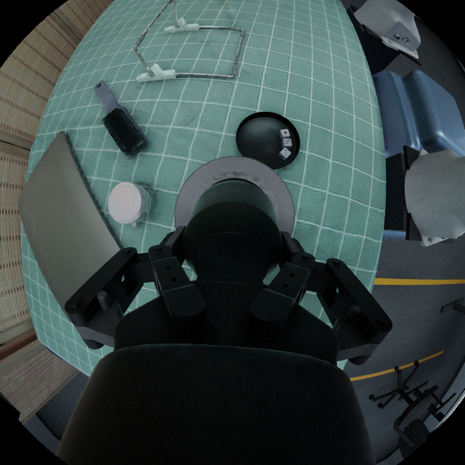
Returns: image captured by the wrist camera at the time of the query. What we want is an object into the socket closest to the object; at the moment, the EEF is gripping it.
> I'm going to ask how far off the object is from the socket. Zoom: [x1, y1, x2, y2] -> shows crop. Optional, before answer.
[170, 160, 310, 300]
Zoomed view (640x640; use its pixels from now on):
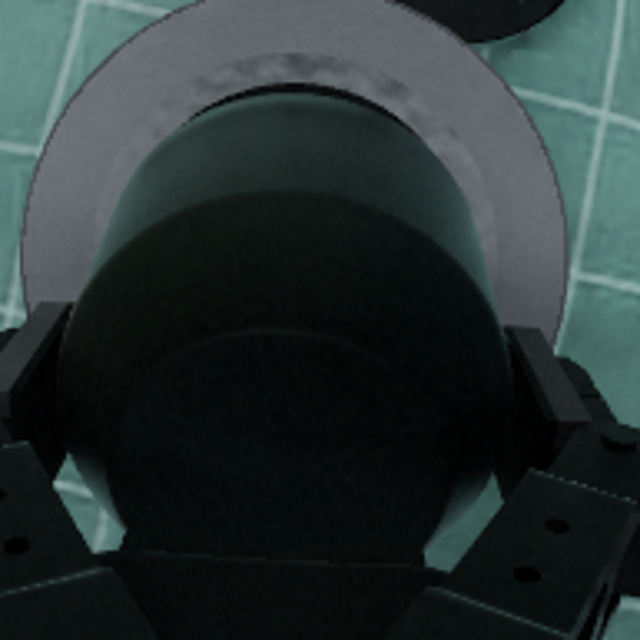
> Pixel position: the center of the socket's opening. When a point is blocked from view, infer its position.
[294, 254]
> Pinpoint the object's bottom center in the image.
[292, 281]
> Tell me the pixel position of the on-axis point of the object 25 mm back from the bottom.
[288, 339]
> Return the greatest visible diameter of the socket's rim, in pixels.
346
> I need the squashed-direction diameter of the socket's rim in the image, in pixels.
342
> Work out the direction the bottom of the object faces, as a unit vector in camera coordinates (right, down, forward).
[0.04, -0.45, 0.89]
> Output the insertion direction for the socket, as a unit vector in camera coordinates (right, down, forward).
[0.02, -0.06, 1.00]
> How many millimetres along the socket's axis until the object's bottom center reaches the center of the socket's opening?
Hard to tell when looking along the axis: about 16 to 36 mm. A look from the side would settle it.
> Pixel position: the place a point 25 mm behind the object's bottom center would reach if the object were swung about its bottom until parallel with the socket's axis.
[290, 282]
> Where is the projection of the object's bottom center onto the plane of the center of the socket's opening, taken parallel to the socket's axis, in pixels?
[292, 281]
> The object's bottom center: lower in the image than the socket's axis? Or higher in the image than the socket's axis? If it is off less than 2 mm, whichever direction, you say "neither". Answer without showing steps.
lower
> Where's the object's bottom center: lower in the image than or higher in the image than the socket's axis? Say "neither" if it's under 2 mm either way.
lower
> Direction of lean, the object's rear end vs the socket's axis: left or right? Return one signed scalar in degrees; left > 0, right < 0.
1
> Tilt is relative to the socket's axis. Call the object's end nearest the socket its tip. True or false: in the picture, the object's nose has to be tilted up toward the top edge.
False
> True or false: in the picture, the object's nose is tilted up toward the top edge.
True
